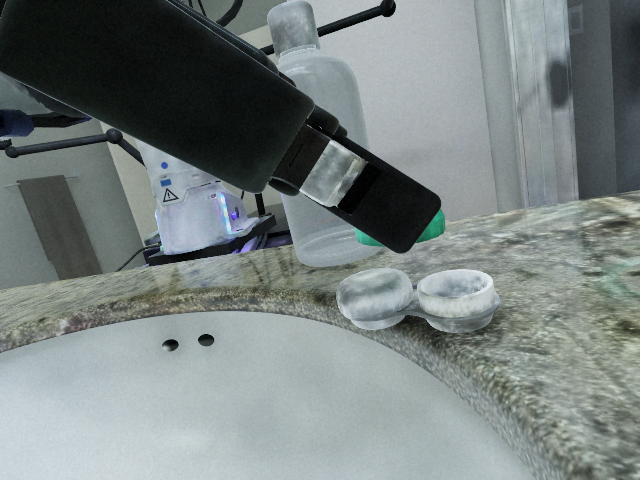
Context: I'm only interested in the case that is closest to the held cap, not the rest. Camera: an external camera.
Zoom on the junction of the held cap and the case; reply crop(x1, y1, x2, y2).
crop(300, 90, 590, 380)
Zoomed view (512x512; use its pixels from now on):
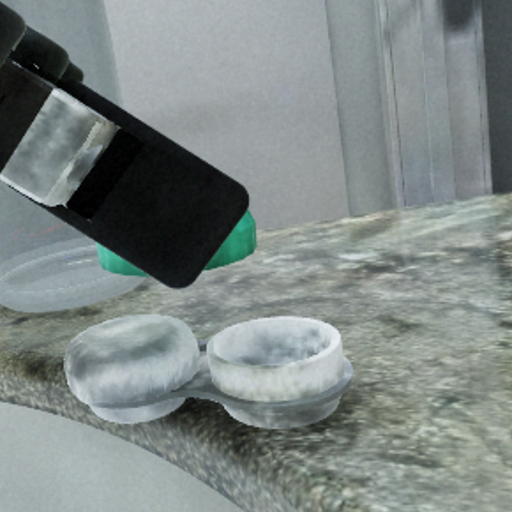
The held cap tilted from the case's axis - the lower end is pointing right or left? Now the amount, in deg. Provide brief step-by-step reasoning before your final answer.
Lower end at (175, 254)
10 mm back along its center line: (170, 207)
If it were straight, that would be at (167, 207)
The difference has a component of 3.0 px right
At about 5.04 px/mm, that's 3.0 / 5.04 = 0.6 mm
Its rear end leans asin(0.6 / 10) = 3° that way, so its lower end points left
So: Left, 3 deg
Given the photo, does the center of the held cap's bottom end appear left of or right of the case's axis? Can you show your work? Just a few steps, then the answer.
Lower end at (175, 254), case at (271, 340)
Gap along the axis ≈ 22.8 mm
Pushed straight on, it lands at (194, 355)
Its miss has a component of 78.2 px left
Scale that way ≈ 4.87 px/mm
Offset = 78.2 / 4.87 = 16.1 mm
So: Left
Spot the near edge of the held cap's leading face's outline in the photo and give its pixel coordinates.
(174, 276)
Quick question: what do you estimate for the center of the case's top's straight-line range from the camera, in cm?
14.6 cm
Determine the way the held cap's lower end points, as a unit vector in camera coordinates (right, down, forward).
[0.16, 0.96, 0.23]
